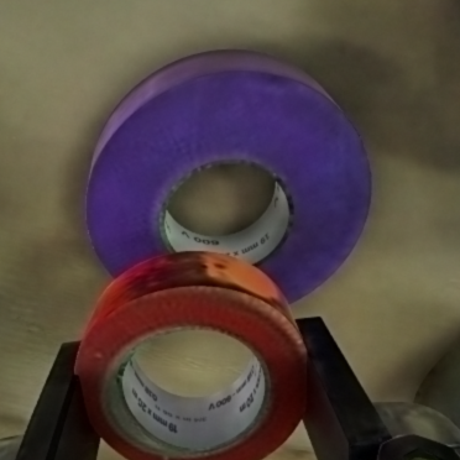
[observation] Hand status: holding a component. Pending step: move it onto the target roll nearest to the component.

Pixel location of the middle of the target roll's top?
(227, 223)
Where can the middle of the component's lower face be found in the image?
(192, 346)
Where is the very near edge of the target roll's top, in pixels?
(217, 72)
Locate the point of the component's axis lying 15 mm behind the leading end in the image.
(194, 387)
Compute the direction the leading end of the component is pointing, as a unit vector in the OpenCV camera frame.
[0.02, -0.45, 0.89]
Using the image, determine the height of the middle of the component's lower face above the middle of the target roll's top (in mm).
24 mm
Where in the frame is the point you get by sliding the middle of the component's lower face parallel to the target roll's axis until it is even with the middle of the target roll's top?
(188, 282)
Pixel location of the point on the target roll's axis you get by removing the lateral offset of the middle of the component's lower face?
(239, 284)
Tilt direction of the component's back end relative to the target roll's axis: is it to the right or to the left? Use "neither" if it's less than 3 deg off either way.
neither
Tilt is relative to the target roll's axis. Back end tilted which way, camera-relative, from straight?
Toward the camera.
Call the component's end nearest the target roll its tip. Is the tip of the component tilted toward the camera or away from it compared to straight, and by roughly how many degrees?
Away from the camera, 13°
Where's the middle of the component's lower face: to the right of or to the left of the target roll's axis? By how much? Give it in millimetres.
left, 12 mm
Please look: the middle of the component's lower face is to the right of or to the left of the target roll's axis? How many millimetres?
left, 12 mm
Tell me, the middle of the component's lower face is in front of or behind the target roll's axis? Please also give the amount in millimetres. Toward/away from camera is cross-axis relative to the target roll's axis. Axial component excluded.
behind, 19 mm
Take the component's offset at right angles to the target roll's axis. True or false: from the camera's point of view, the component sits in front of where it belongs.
False
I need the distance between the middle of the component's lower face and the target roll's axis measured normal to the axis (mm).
22 mm
